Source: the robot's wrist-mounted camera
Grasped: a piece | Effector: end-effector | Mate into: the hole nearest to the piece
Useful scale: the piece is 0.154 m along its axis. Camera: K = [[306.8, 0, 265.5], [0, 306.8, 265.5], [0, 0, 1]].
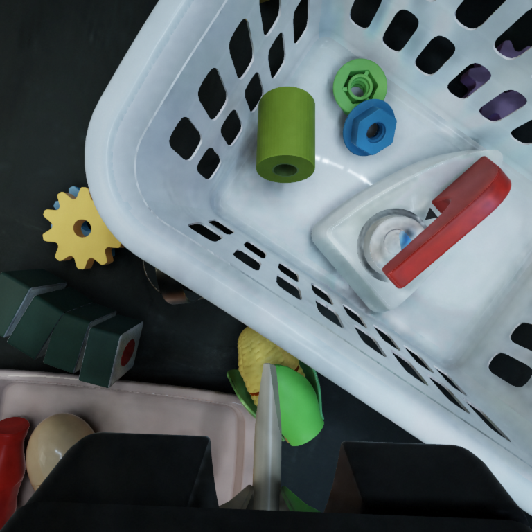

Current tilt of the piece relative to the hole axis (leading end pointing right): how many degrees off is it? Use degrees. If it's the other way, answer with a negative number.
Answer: 0

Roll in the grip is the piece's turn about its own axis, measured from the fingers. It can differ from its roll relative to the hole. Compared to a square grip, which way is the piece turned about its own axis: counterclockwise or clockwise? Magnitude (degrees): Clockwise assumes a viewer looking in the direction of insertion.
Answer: counterclockwise, 15°

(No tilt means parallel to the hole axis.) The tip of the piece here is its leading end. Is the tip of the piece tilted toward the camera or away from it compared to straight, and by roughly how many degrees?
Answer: Away from the camera, 12°

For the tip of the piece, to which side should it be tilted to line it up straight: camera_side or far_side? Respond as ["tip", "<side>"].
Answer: ["tip", "camera_side"]

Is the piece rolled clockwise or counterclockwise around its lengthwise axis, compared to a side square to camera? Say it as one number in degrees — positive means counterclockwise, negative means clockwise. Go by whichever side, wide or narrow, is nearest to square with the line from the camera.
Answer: +15

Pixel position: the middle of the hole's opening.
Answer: (285, 170)

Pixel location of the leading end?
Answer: (269, 364)

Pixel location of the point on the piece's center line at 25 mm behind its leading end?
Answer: (268, 419)

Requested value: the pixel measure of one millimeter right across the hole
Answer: 1.8

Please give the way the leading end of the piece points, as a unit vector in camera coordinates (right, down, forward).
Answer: [0.03, -0.92, 0.38]

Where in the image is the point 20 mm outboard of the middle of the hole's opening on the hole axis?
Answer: (284, 204)

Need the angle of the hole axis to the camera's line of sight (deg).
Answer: 63°

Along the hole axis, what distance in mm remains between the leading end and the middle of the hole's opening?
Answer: 103.9 mm
